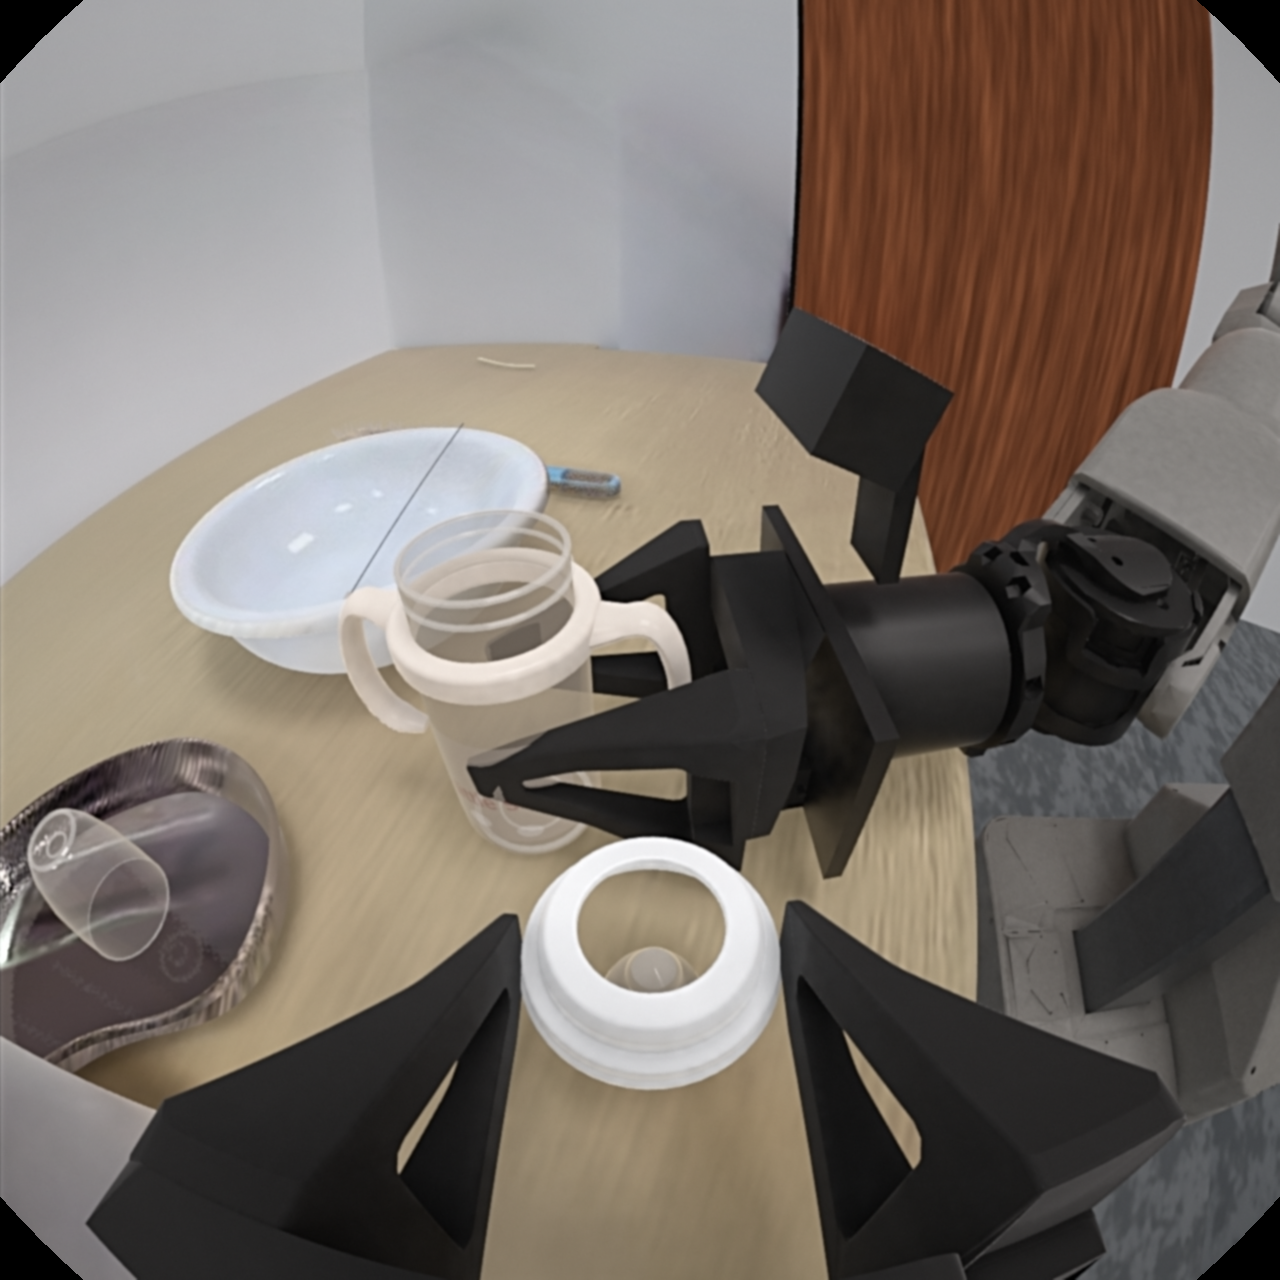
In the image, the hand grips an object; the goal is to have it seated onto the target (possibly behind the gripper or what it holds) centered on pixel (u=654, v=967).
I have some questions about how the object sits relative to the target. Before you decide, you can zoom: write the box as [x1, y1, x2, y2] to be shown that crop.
[480, 830, 860, 1210]
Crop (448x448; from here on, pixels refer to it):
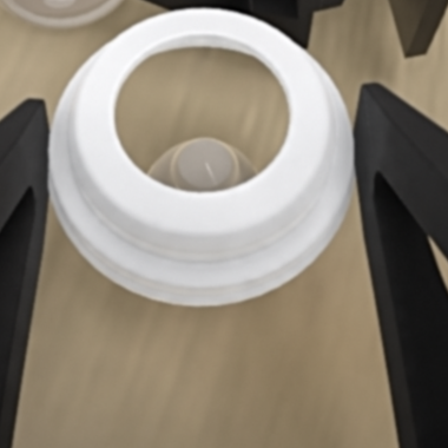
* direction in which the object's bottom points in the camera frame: [0.00, 0.77, 0.64]
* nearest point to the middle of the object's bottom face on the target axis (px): [205, 152]
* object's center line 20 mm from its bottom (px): [202, 119]
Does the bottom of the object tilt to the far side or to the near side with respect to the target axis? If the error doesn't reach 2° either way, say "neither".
neither
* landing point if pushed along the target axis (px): [200, 170]
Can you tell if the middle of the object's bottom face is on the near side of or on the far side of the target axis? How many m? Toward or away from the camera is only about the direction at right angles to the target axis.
near side, 0.0017 m
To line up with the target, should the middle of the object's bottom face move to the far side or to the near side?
far side
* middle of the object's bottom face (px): [200, 161]
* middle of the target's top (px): [205, 161]
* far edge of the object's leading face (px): [208, 34]
